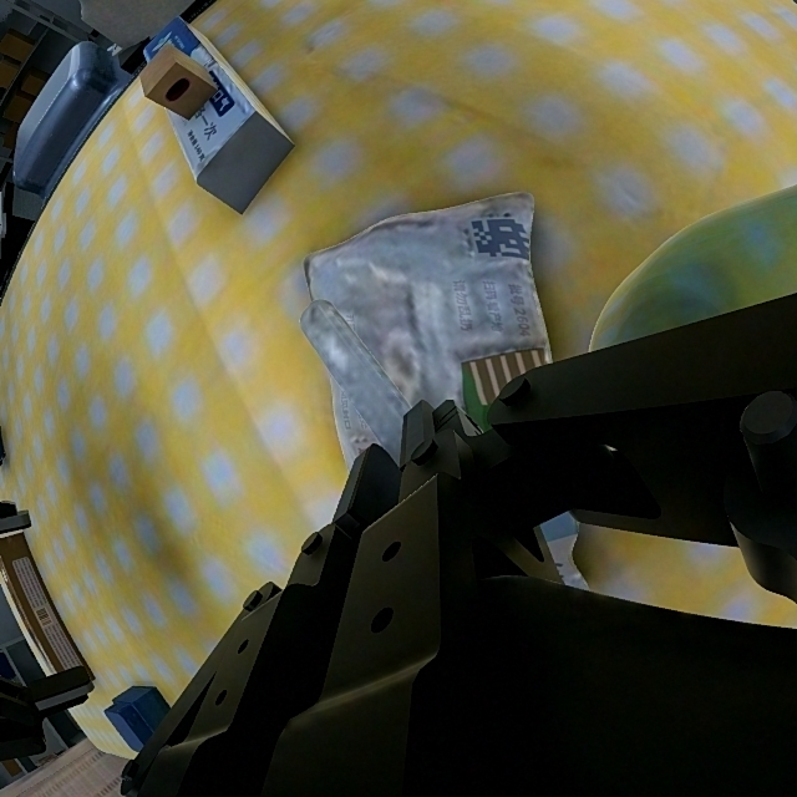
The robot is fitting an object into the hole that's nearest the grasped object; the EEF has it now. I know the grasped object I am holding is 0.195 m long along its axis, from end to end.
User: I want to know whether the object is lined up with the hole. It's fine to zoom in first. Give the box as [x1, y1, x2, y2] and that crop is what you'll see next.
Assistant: [60, 10, 520, 470]
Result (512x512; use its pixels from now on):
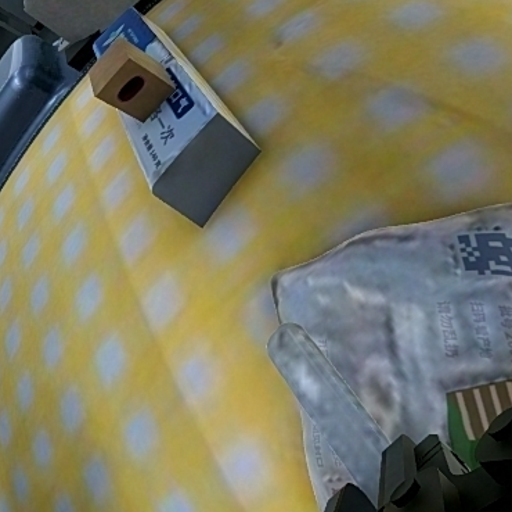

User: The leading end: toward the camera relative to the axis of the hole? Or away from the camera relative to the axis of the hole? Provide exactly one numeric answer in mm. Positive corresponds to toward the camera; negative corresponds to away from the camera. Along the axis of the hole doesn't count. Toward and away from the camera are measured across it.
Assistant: -0.9

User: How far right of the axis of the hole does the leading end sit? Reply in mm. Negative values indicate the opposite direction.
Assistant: 10.7

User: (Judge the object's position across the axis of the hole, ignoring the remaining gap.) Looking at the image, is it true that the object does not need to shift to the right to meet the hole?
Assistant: Yes

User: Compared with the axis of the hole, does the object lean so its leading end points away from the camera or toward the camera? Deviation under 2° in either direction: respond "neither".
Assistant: away

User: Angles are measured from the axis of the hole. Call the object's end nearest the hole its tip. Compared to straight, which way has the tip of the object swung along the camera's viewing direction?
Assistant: Away from the camera
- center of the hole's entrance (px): (131, 89)
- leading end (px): (277, 329)
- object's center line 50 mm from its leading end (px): (363, 455)
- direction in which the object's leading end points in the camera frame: [-0.55, -0.77, 0.31]
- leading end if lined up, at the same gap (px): (247, 345)
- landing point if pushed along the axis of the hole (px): (150, 80)
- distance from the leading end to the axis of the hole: 10.8 mm
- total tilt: 13°
